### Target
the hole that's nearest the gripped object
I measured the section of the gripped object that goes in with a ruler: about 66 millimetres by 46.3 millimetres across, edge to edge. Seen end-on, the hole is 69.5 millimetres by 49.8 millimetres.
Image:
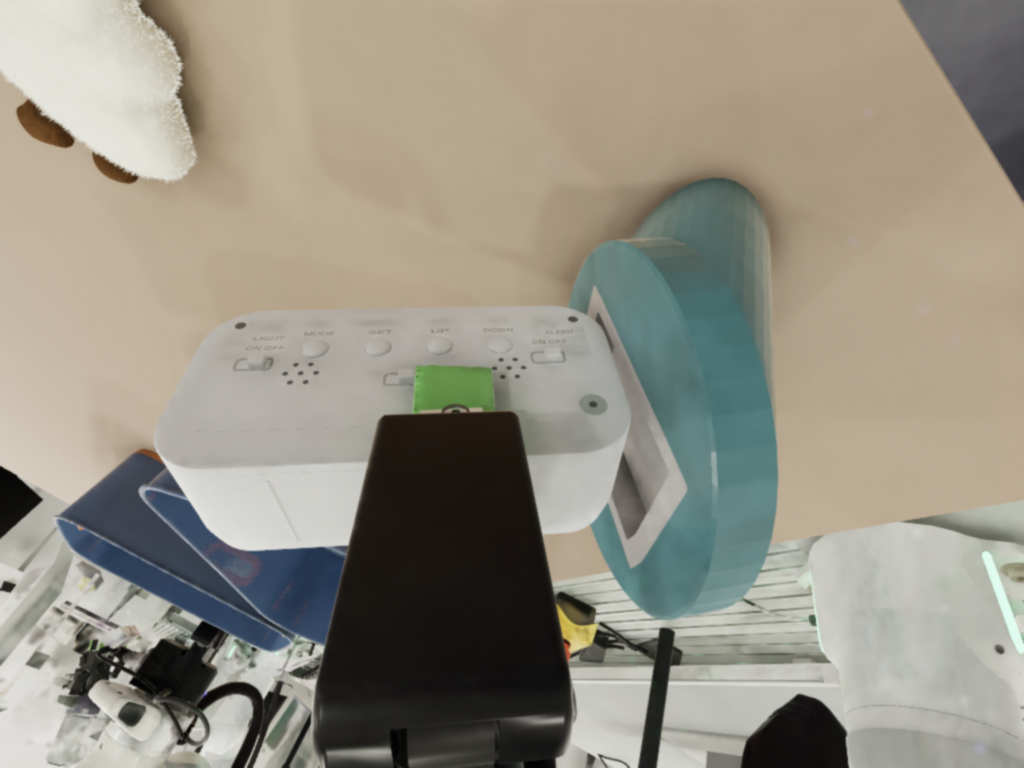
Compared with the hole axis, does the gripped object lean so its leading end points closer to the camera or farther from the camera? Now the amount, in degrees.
Closer, 4°

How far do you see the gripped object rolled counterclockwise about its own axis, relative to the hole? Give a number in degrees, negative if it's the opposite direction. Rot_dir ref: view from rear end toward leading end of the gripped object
6

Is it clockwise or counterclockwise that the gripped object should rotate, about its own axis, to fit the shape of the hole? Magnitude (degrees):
Clockwise, 6°

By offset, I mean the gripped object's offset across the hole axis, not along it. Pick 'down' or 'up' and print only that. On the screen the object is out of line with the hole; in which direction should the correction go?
down

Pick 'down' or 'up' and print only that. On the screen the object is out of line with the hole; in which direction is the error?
up

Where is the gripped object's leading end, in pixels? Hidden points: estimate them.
(608, 412)

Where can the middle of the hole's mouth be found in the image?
(613, 425)

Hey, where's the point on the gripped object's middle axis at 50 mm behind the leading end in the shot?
(467, 417)

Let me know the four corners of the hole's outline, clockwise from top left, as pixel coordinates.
(597, 309), (670, 474), (628, 545), (576, 395)

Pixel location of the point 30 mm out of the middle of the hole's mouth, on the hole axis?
(532, 436)

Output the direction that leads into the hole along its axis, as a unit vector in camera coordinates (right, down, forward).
[0.98, -0.11, 0.16]

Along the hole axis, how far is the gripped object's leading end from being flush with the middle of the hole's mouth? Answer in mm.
2.1 mm

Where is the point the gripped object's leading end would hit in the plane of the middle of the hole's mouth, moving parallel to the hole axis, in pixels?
(613, 411)
